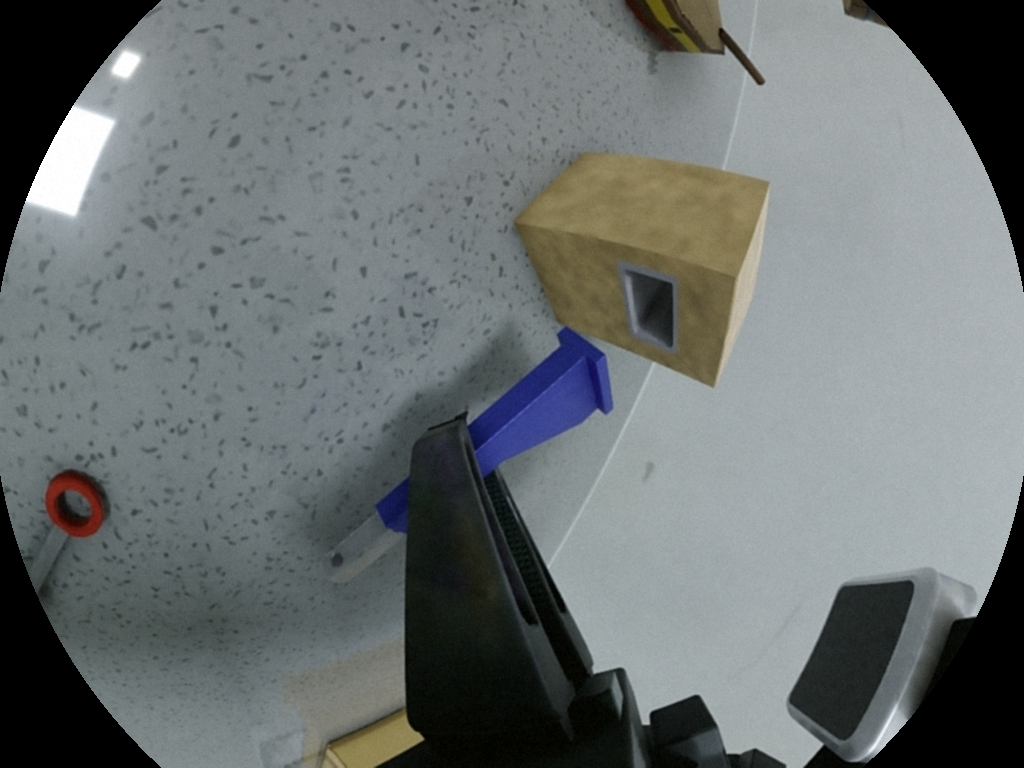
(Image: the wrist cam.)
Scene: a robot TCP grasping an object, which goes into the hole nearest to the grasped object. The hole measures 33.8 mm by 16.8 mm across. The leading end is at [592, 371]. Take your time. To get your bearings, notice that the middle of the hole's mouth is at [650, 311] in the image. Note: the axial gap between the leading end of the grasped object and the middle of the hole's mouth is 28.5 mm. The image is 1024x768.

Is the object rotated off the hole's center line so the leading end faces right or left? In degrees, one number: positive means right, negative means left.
13
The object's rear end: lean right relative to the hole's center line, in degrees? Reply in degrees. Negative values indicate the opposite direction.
-13
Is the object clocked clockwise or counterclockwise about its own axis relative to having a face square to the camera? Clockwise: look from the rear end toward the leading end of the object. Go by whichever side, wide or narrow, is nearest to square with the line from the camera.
Counterclockwise
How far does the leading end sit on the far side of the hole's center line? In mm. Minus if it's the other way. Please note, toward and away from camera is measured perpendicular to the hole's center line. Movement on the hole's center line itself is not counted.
3.0
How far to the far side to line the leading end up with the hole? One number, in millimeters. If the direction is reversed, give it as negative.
-3.0
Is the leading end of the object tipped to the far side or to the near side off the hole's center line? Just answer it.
Near side
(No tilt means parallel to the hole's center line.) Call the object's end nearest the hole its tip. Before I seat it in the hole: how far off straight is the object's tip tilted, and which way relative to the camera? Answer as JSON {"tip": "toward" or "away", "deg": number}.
{"tip": "toward", "deg": 2}
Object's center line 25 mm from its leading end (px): [533, 425]
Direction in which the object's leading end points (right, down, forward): [0.75, -0.65, 0.12]
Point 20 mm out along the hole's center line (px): [622, 356]
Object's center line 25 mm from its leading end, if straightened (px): [547, 437]
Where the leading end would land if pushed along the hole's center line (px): [634, 307]
